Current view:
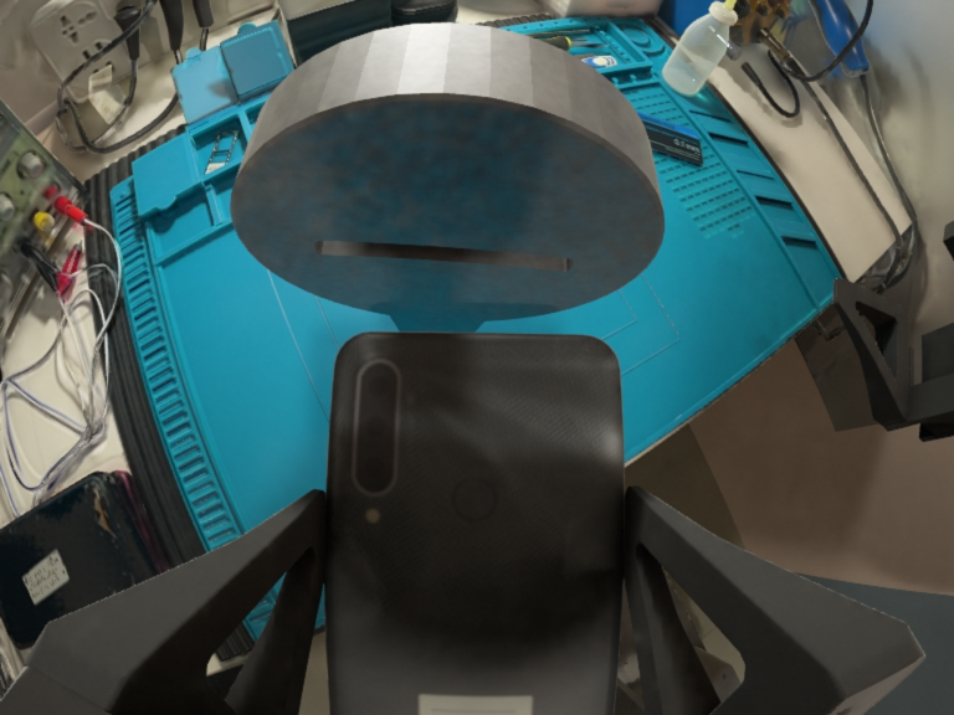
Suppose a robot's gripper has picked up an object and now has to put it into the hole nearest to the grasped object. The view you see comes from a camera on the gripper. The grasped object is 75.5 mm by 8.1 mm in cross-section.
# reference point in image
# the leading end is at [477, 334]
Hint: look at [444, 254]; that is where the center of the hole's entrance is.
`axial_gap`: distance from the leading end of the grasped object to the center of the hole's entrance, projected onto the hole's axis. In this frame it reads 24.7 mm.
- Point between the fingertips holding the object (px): [474, 511]
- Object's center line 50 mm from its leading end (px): [474, 528]
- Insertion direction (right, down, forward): [0.03, -0.97, 0.25]
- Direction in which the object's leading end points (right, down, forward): [0.02, -0.96, 0.26]
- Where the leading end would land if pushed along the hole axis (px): [480, 251]
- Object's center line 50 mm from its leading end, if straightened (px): [471, 528]
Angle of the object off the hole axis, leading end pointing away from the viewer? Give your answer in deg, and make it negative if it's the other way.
1
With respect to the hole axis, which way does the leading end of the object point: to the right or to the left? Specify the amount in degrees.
Left, 1 degree
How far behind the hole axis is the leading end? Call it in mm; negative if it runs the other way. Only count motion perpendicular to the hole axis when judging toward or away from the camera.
-2.8
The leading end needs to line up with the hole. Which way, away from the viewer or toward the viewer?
Away
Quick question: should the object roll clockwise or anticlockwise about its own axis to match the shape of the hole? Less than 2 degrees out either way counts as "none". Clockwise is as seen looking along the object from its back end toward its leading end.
Clockwise
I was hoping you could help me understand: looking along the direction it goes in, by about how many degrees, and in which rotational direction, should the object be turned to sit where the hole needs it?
7° clockwise
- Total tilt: 1 degree
